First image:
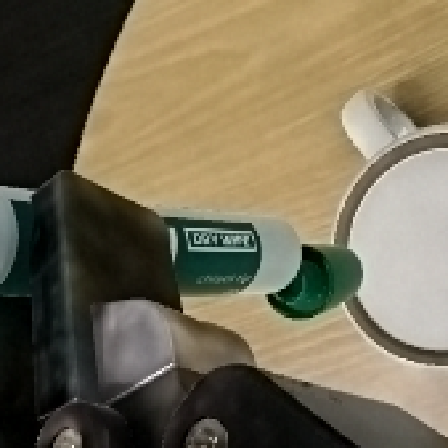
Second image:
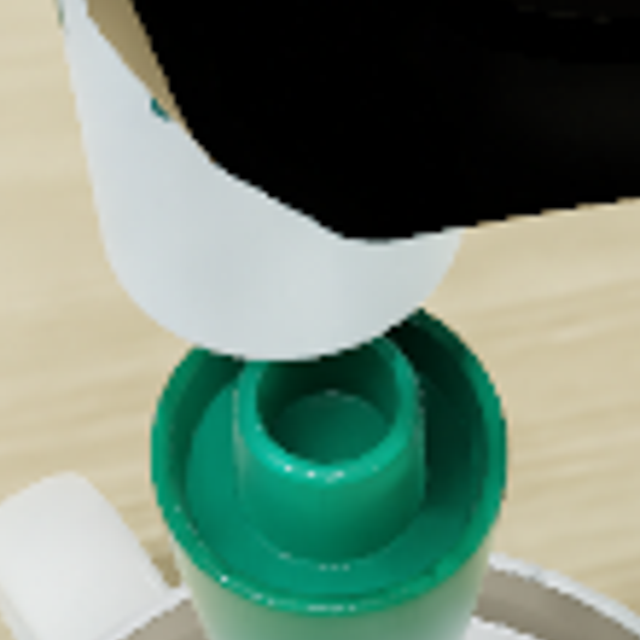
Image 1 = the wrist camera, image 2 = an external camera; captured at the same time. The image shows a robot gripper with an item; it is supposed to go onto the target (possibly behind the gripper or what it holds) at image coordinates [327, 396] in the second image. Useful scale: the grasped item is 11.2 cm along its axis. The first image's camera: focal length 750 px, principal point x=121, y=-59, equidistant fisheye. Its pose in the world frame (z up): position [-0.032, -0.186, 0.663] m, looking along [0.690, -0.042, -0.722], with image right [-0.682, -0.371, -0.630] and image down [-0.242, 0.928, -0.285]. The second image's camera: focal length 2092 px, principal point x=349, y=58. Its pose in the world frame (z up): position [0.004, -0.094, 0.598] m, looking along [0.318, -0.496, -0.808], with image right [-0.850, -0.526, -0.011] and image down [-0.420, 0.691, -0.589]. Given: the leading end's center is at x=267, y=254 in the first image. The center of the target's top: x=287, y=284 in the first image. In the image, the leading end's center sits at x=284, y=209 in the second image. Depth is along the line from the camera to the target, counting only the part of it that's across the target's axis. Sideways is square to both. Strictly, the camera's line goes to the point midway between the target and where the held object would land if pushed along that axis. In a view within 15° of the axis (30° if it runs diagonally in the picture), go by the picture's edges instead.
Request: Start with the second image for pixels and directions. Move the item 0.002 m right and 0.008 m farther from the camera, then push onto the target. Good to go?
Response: Not yet. That move goes the wrong way. Swing the item's back end 4° closer to the camera, pivoting on its leading end. Move the item 0.002 m right and 0.008 m closer to the camera. Then push it straight on.
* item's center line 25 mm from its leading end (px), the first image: x=205, y=253
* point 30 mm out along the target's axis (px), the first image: x=219, y=298
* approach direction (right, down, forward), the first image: [0.63, 0.28, 0.72]
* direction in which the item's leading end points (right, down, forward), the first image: [0.65, 0.34, 0.68]
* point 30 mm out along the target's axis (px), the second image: x=312, y=36
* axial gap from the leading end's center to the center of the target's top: 0.005 m
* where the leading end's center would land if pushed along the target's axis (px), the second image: x=288, y=261
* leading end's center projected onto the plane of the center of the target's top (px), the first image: x=277, y=252
